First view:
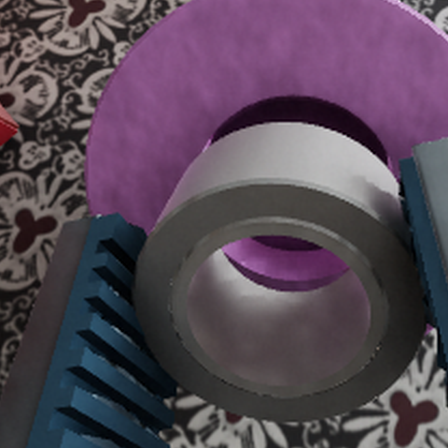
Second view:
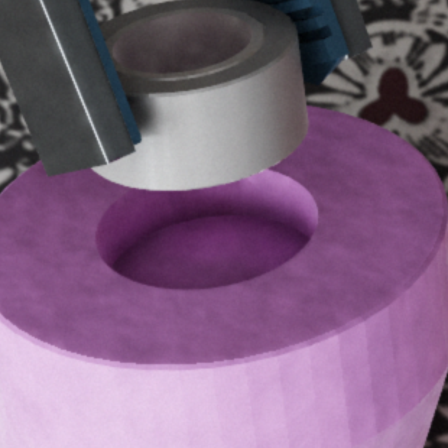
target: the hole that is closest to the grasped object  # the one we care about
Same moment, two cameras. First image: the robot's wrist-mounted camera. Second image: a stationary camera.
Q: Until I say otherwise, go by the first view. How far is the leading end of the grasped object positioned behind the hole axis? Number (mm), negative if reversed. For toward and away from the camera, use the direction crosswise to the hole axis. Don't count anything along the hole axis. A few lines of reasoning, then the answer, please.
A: The first view: leading end at (289, 231), hole at (294, 191)
The second view: leading end at (196, 139), hole at (206, 225)
Let g be the gap along the axis, d the offset away from the first view's camera, and s the offset to the right in the first view
s ≈ -0.1 mm
In the first view it looks 6.5 mm out along the axis: 0.42 g + 0.91 d = 6.5
In the second view it looks 15.3 mm out along the axis: 0.84 g + 0.54 d - 0.1 s = 15.3
Solving: g = 19.4 mm, d = -1.8 mm
Final answer: -1.8
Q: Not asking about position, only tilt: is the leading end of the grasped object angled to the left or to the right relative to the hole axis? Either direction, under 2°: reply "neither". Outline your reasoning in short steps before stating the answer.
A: Leading end at (289, 231)
10 mm back along its center line: (283, 270)
If it were straight, that would be at (285, 265)
The difference has a component of 1.2 px to the left
At about 6.79 px/mm, that's 1.2 / 6.79 = 0.2 mm
Its rear end leans asin(0.2 / 10) = 1° that way, so its leading end points to the right
Final answer: neither
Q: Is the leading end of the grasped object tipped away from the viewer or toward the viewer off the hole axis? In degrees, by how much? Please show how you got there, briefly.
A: Leading end at (289, 231)
10 mm back along its center line: (283, 270)
If it were straight, that would be at (285, 265)
The difference has a component of 5.8 px away from the viewer
At about 6.08 px/mm, that's 5.8 / 6.08 = 1.0 mm
Its rear end leans asin(1.0 / 10) = 6° that way, so its leading end points toward the viewer
Final answer: Toward, 6°
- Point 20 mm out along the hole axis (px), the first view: (288, 243)
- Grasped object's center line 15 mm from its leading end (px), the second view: (185, 62)
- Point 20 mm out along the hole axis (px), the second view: (192, 131)
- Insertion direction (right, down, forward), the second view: [0.17, 0.81, 0.56]
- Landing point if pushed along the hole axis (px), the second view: (209, 230)
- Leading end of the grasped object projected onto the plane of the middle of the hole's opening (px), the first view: (295, 182)
